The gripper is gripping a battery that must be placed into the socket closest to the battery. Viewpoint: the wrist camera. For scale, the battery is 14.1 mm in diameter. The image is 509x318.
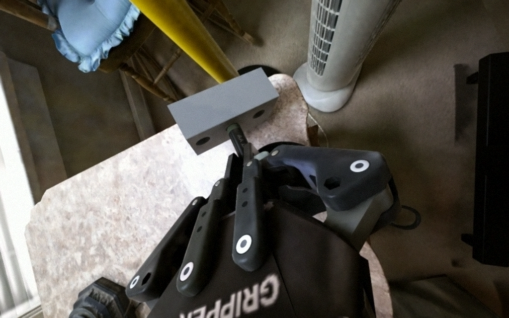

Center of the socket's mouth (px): [232, 127]
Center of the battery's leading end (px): [233, 127]
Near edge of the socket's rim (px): [230, 124]
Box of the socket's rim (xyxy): [225, 122, 238, 131]
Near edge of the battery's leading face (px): [231, 123]
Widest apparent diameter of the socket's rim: 15 px
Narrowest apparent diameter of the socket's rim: 5 px
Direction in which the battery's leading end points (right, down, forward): [-0.41, -0.84, 0.37]
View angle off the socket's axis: 70 degrees
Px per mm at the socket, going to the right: 1.0
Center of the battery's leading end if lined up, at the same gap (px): [233, 130]
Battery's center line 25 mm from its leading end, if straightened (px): [245, 148]
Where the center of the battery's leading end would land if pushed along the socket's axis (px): [231, 124]
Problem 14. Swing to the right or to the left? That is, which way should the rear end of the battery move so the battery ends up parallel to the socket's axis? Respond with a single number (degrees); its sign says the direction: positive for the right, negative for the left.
5
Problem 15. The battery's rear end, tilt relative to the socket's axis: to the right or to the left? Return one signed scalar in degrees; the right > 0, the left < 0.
-5
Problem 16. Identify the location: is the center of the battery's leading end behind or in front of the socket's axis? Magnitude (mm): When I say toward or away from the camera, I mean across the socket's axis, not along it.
Hard to tell from this view: probably between 16.0 mm in front and 3.0 mm in front. I'd look again from closer, or from another side.
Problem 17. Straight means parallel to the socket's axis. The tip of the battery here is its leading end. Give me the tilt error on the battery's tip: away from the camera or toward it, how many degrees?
Away from the camera, 14°
